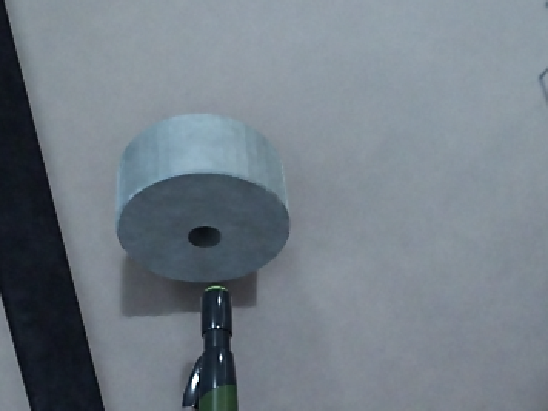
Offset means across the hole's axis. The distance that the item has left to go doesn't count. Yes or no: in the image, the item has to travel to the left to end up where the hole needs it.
Yes
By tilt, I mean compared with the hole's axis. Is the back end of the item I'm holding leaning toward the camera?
Yes.
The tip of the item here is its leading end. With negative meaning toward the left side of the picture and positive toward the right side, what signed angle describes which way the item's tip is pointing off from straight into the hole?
+1.9°
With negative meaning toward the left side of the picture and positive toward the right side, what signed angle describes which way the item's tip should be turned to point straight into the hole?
-1.9°
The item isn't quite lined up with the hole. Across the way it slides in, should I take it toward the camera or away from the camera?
toward
